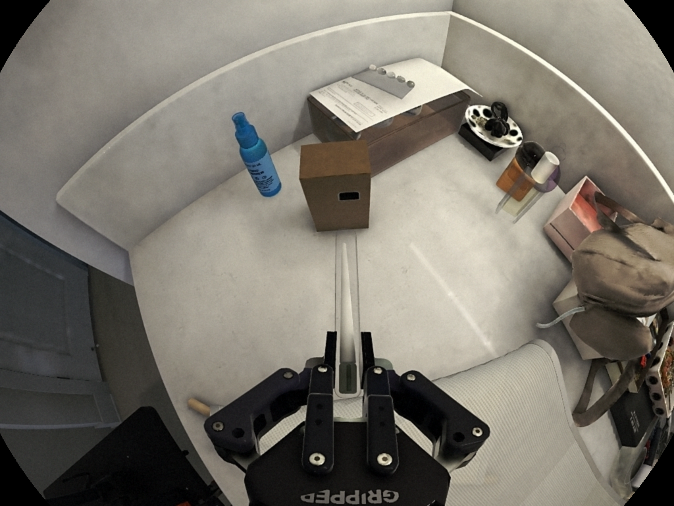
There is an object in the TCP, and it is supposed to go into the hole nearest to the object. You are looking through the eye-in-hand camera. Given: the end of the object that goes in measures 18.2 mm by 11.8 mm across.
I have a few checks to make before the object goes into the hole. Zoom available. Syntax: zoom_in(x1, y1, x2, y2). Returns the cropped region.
zoom_in(260, 130, 410, 280)
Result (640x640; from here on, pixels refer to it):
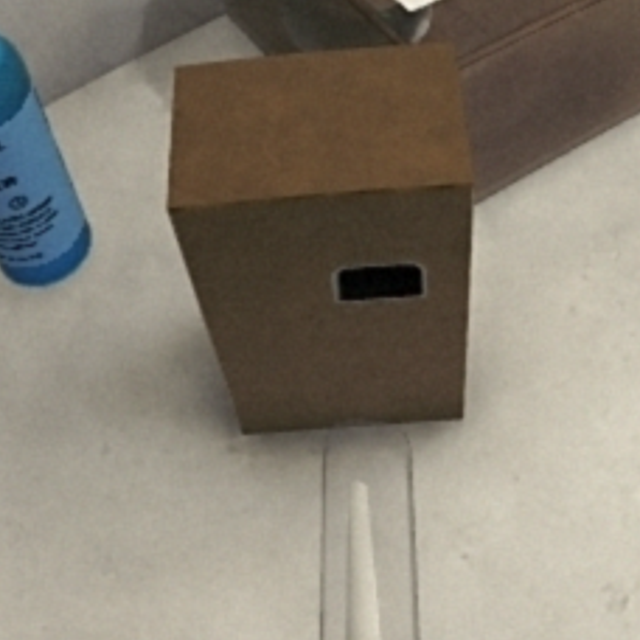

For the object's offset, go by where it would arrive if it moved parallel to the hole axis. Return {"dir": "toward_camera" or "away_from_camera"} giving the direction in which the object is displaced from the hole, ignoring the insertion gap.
{"dir": "away_from_camera"}

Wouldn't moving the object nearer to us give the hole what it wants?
Yes

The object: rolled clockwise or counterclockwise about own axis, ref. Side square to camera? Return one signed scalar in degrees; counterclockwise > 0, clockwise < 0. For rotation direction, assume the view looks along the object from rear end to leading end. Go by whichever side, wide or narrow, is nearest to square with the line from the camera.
-7

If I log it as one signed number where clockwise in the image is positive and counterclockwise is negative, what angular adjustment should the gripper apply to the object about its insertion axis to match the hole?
-10°

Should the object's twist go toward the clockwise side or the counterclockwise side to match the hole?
counterclockwise

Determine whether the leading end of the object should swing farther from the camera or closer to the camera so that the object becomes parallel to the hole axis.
closer

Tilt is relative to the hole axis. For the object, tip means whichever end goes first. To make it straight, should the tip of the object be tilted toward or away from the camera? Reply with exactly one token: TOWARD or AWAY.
TOWARD
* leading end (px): (365, 431)
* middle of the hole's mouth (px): (379, 282)
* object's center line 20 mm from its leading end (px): (367, 510)
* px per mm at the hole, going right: 4.6
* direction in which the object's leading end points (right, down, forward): [0.00, -0.84, 0.55]
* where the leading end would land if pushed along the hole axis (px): (357, 304)
